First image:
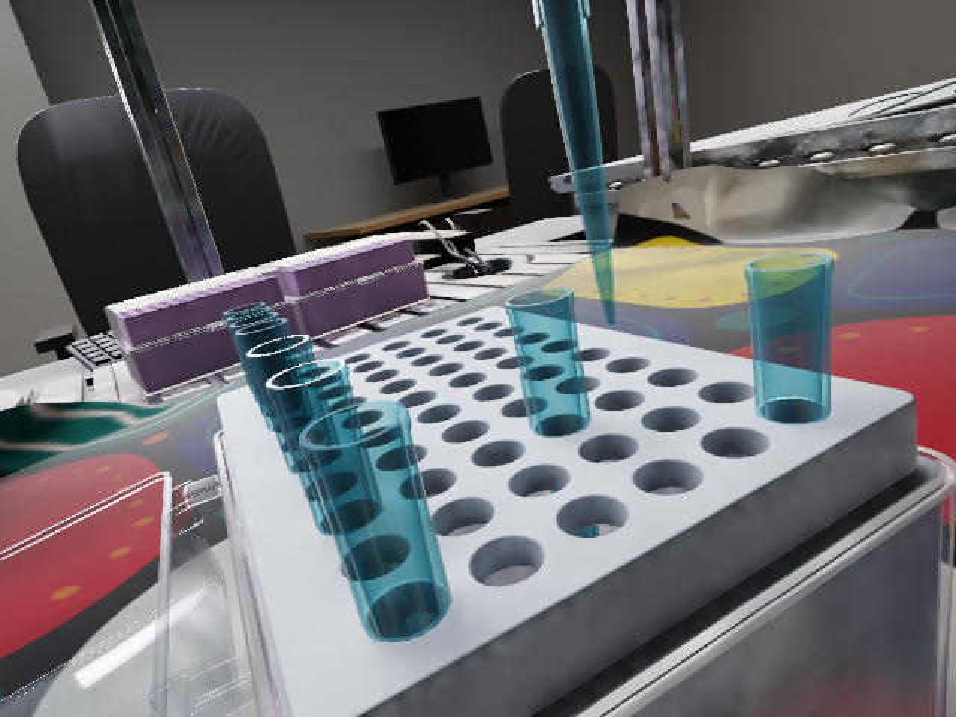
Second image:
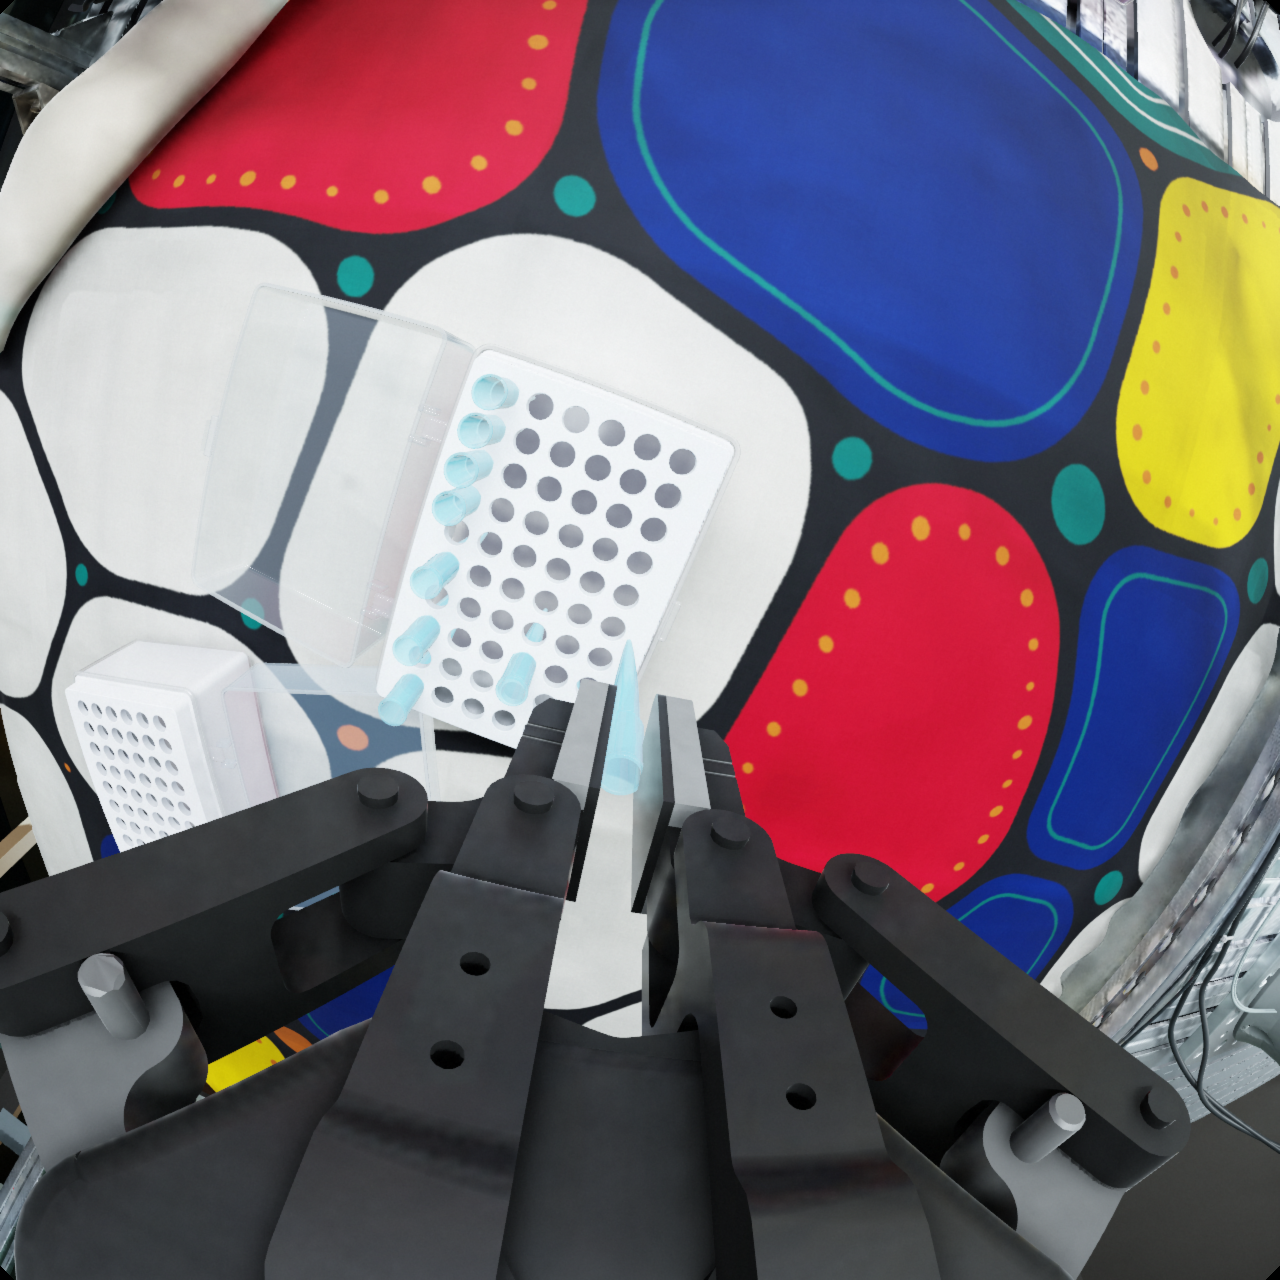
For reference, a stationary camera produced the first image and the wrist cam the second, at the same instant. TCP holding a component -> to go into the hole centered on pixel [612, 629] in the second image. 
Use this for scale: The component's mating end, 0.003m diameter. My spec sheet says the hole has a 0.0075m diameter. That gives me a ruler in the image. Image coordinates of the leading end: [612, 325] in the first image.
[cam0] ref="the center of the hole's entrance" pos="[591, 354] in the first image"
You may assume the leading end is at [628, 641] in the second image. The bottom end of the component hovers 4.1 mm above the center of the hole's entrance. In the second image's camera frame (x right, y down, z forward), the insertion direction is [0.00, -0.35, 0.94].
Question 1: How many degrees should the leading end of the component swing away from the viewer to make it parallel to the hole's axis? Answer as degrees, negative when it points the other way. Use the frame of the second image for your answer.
0
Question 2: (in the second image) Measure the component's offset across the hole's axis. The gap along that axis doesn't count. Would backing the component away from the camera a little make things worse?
Yes
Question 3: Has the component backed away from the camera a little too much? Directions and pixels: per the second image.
Yes
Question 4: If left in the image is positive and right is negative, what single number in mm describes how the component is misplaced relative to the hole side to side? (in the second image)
-5.1 mm
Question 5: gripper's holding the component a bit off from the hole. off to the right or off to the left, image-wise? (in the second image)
to the right
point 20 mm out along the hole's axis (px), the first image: [573, 249]
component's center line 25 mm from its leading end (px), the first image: [590, 190]
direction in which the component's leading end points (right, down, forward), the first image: [0.22, 0.93, 0.29]
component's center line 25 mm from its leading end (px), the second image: [626, 676]
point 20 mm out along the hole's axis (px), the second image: [609, 654]
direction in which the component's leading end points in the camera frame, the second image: [0.01, -0.35, 0.94]
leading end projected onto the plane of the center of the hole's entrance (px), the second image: [629, 636]
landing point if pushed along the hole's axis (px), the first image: [615, 345]
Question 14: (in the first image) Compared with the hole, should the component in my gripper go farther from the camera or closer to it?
It should go closer to the camera.
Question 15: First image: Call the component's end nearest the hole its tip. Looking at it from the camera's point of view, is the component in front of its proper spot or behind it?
behind
